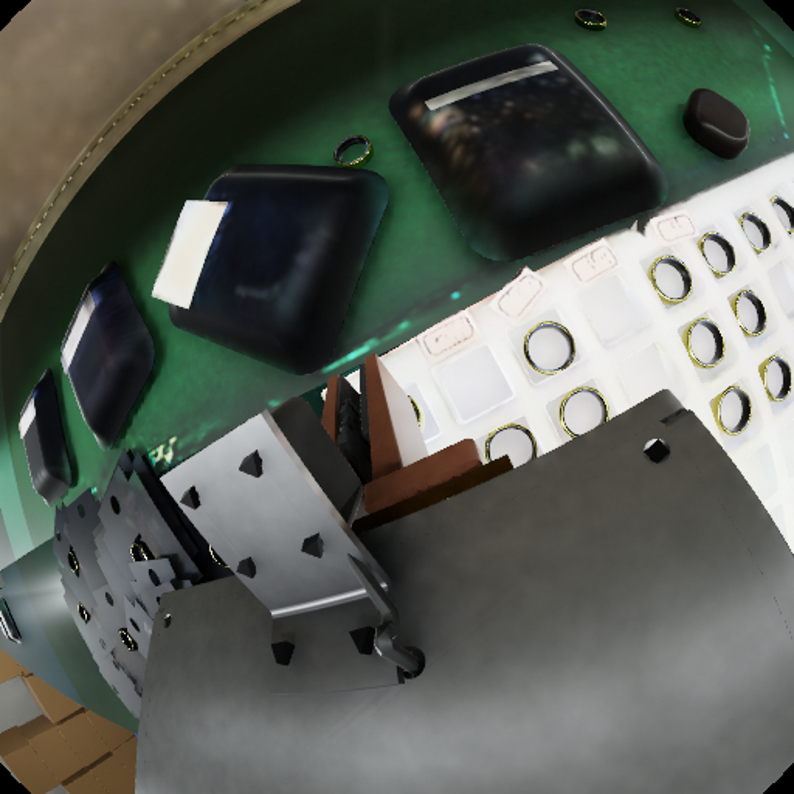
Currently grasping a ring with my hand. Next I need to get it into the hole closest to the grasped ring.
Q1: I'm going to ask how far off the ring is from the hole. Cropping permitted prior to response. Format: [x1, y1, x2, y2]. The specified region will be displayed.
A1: [310, 330, 470, 490]
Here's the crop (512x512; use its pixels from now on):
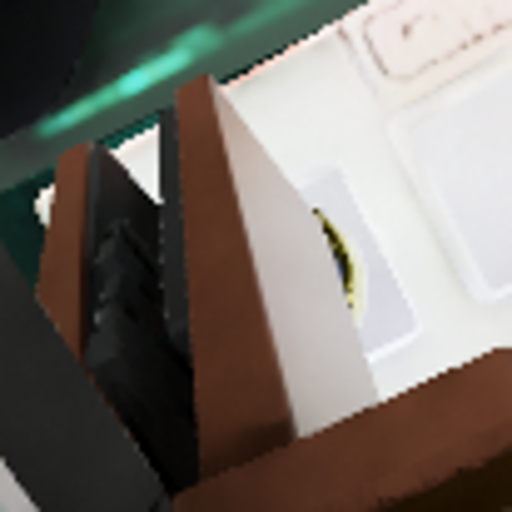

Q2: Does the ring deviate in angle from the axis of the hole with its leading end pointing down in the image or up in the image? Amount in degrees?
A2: 7° down
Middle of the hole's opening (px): [290, 287]
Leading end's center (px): [282, 290]
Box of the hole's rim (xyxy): [164, 152, 423, 418]
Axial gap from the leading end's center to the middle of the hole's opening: 7.1 mm
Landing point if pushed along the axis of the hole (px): [296, 287]
